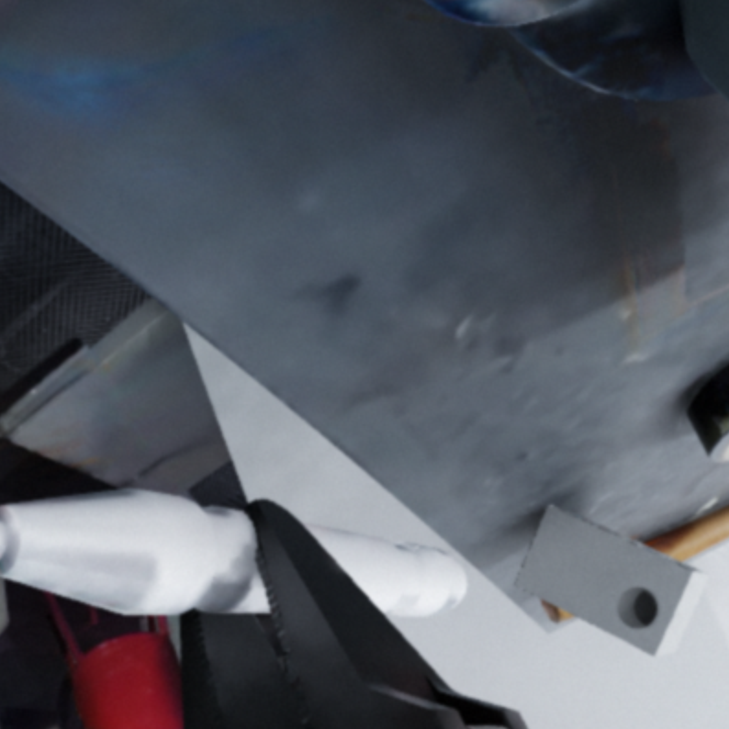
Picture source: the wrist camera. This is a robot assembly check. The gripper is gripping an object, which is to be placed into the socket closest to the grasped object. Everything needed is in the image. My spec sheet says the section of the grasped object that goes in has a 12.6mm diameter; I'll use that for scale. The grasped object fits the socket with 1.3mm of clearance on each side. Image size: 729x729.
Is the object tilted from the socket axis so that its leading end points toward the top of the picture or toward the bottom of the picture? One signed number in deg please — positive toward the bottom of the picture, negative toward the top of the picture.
+1
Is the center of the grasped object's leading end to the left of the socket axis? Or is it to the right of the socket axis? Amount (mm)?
0.4 mm left
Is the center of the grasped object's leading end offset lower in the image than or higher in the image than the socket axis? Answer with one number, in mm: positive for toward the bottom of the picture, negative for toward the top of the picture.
-5.0
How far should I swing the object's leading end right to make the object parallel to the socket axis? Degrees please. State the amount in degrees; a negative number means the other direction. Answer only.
+6
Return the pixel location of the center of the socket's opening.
(637, 607)
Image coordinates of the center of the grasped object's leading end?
(445, 583)
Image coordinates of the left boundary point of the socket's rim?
(617, 607)
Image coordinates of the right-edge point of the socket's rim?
(657, 608)
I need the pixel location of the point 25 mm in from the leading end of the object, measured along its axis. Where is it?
(385, 577)
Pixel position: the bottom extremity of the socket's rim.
(637, 629)
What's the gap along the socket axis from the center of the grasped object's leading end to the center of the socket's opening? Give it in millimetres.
Can't tell exactly from nearly end-on: roughly 135 to 164 mm. A look from the side would help.
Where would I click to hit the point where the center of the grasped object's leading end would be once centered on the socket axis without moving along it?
(447, 610)
